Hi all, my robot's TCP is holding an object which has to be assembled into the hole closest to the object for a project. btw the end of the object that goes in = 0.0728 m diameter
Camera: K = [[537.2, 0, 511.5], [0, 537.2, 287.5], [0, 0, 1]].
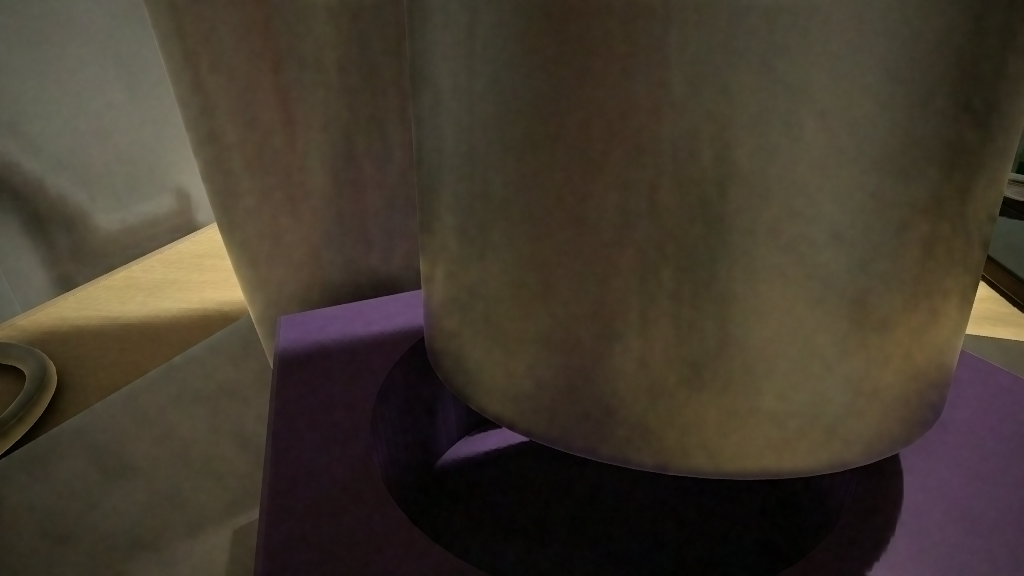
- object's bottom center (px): (655, 344)
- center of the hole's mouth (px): (598, 387)
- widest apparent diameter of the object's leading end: 511 px
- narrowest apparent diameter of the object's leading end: 198 px
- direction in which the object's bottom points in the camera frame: [0.00, 0.96, 0.29]
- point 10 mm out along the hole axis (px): (599, 336)
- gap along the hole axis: 8.9 mm
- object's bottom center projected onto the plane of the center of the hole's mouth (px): (651, 389)
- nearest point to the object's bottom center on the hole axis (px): (599, 342)

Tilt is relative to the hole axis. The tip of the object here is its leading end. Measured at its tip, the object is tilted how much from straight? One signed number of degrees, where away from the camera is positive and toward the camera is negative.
-10°

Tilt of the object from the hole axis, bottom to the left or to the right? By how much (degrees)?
1° left

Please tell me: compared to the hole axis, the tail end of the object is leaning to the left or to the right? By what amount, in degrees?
1° right
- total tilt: 10°
